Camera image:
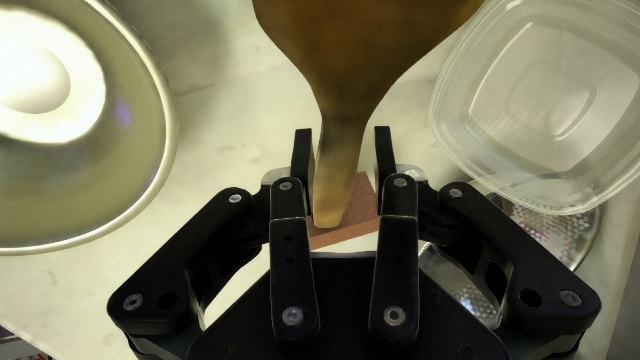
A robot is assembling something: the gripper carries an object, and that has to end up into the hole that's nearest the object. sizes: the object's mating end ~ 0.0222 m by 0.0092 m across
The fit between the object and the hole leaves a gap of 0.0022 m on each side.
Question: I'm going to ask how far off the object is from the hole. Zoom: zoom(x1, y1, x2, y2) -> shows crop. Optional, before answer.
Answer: zoom(270, 160, 390, 280)
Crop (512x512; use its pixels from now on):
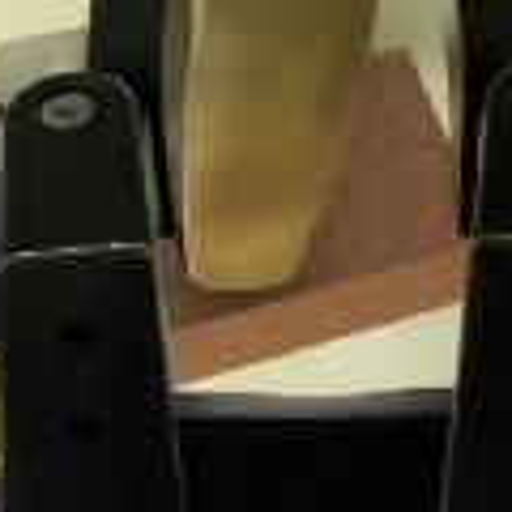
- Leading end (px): (240, 267)
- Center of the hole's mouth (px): (245, 238)
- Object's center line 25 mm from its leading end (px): (246, 233)
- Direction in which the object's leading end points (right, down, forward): [-0.03, 0.34, 0.94]
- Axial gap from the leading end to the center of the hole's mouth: 2.1 mm
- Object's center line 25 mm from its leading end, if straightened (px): (247, 212)
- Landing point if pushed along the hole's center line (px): (239, 271)

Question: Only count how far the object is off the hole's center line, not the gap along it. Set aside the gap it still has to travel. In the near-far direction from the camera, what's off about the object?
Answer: It's too near the camera.

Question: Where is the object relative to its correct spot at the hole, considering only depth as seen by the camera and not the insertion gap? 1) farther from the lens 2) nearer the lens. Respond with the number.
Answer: 2

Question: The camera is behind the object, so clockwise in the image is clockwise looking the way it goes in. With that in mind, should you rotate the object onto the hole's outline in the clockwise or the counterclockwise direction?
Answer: Rotate it in the counterclockwise direction.

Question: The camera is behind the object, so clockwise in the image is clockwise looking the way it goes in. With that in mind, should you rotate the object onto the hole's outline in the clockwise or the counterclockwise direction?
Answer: Rotate it in the counterclockwise direction.

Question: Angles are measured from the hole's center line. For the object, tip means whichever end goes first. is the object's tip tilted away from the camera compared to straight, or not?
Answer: yes

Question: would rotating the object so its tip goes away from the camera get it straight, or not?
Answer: no
